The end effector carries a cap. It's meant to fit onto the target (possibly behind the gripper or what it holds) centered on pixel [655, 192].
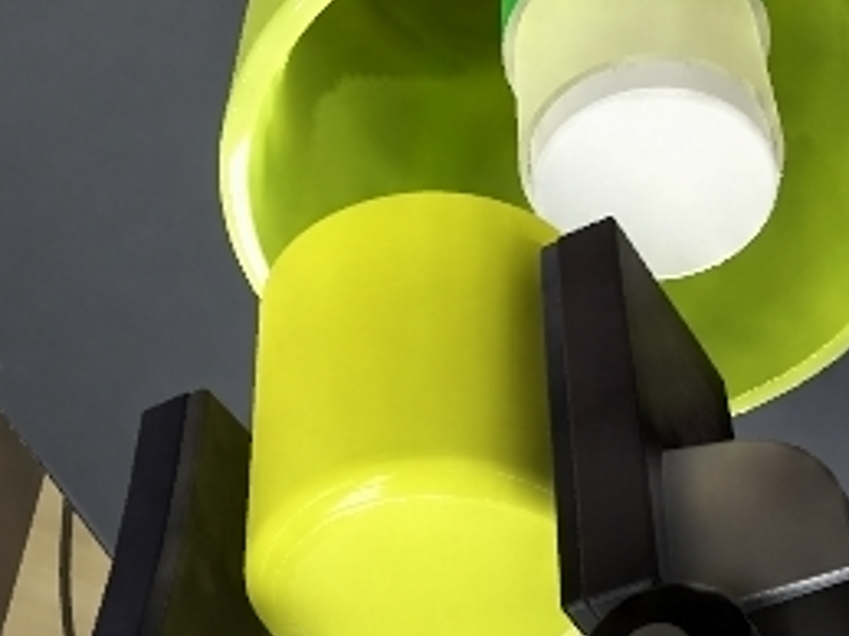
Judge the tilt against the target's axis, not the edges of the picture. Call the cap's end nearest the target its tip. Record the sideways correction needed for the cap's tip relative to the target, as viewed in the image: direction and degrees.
Right, 2°
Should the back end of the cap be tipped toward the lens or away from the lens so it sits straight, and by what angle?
Toward the lens, 5°
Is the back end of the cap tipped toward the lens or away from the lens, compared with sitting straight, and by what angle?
Away from the lens, 5°
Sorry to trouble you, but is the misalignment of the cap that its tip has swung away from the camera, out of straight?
No
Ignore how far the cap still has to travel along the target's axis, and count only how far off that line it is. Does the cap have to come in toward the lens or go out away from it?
out
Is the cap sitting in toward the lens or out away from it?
in
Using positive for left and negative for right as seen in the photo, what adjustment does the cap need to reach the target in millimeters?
-22 mm
